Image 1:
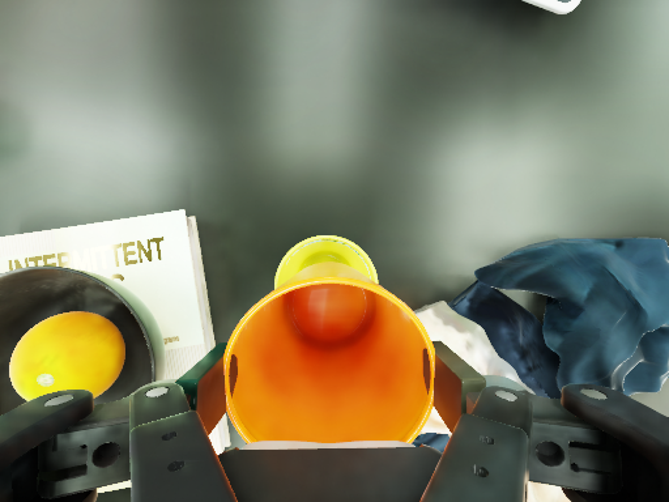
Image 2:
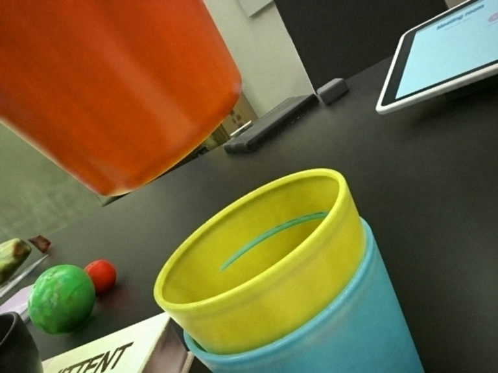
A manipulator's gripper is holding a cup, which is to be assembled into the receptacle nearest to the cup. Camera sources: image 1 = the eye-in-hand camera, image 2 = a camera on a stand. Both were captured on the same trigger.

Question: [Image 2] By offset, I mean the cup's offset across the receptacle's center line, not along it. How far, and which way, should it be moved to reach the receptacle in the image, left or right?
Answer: 3.1 mm right

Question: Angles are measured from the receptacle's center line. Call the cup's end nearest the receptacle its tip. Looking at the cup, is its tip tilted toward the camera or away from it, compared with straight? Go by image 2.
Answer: away

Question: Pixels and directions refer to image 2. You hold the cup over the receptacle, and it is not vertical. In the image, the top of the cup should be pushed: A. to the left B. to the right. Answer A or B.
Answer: B

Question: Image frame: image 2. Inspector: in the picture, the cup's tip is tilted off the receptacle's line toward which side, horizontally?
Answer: Right

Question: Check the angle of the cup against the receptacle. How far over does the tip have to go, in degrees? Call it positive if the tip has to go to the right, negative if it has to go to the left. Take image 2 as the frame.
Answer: -6°

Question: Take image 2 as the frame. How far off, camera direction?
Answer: 6.6 mm too close to the camera.
